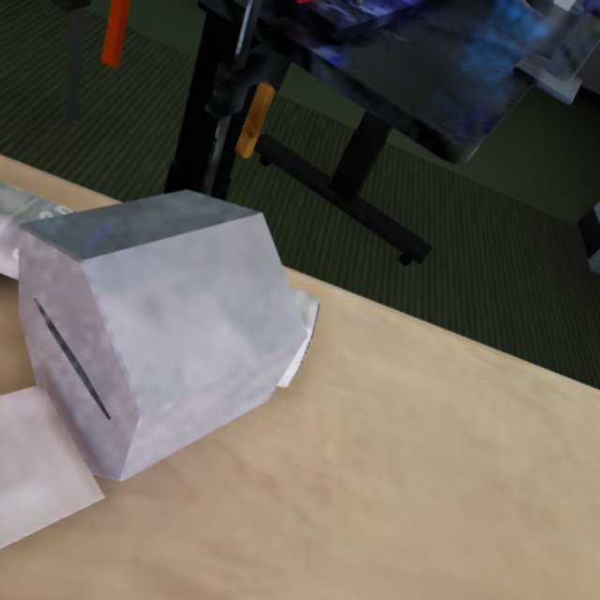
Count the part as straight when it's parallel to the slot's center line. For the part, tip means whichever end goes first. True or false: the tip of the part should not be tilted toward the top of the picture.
False
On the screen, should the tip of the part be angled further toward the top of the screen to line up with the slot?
Yes
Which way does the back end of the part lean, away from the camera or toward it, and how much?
Toward the camera, 12 degrees.
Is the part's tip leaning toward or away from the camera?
It's leaning away from the camera.
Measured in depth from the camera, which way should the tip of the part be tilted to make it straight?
Toward the camera
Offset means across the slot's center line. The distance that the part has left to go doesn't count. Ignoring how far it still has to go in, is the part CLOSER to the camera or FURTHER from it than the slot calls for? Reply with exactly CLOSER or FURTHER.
FURTHER
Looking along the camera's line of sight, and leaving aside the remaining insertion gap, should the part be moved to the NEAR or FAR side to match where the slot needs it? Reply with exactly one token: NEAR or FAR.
NEAR
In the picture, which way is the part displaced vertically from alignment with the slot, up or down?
Down
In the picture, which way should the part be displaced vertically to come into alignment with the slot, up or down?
Up
